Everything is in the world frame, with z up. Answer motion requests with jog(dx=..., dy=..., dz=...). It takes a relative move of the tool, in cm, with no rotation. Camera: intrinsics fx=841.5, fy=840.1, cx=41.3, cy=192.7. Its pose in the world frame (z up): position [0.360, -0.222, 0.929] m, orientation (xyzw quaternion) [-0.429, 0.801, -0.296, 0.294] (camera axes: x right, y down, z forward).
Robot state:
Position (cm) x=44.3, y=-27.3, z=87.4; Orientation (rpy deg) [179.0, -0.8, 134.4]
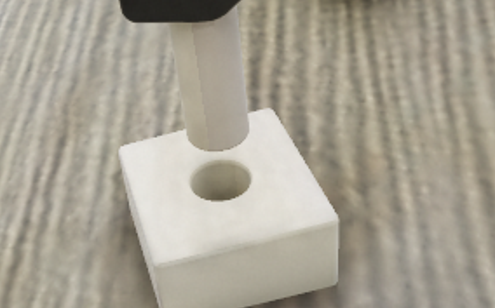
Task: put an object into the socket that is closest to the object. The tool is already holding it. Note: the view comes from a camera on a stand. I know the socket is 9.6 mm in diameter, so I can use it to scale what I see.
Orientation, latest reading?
[179.0, -0.8, 134.4]
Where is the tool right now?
x=44.3, y=-27.3, z=87.4
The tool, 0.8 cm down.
jog(dx=0.0, dy=0.0, dz=-0.8)
